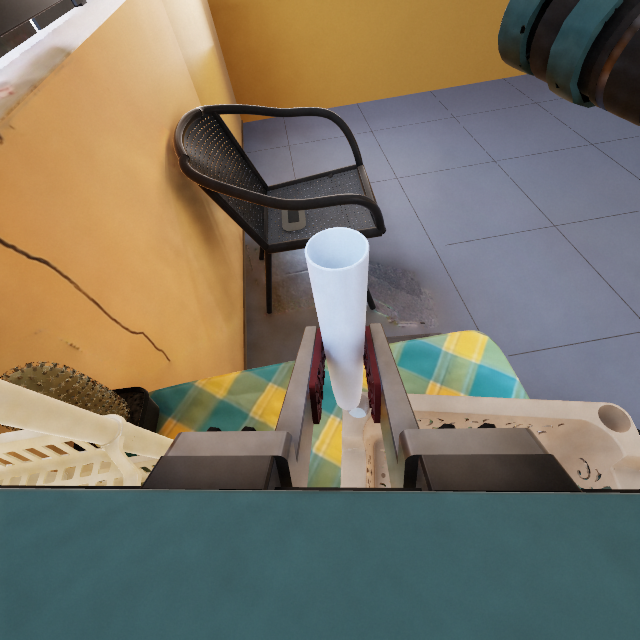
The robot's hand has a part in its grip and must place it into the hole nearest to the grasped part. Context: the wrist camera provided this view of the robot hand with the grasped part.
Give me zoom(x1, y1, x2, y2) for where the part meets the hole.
zoom(290, 340, 390, 440)
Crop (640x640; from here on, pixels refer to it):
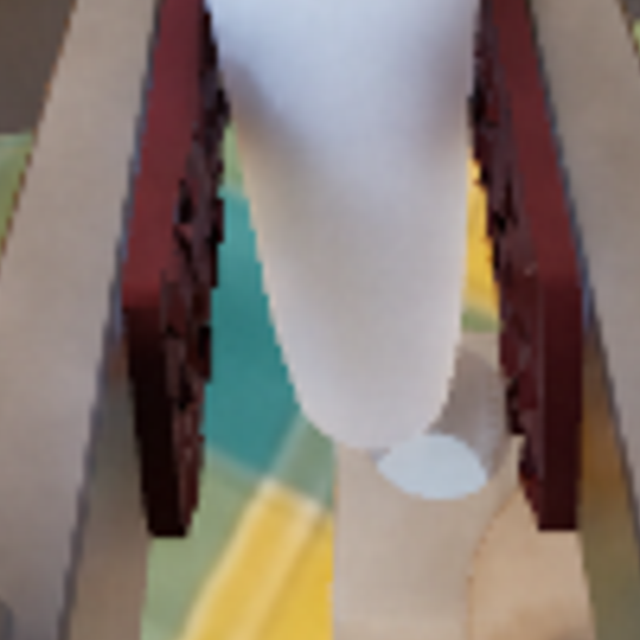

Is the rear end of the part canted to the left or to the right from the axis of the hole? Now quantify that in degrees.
Left, 1°

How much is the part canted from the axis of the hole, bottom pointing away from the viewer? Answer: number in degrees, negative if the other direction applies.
-3

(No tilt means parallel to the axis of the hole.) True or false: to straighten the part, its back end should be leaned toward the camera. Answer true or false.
true

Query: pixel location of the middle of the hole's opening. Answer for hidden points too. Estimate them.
(436, 418)

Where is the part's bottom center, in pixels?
(371, 373)

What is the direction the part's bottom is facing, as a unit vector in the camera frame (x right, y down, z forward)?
[0.11, 0.57, 0.81]

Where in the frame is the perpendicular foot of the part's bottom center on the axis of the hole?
(441, 371)

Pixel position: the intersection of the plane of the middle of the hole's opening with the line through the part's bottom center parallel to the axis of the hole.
(372, 420)

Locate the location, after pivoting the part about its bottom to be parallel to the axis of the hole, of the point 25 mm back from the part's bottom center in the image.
(370, 285)
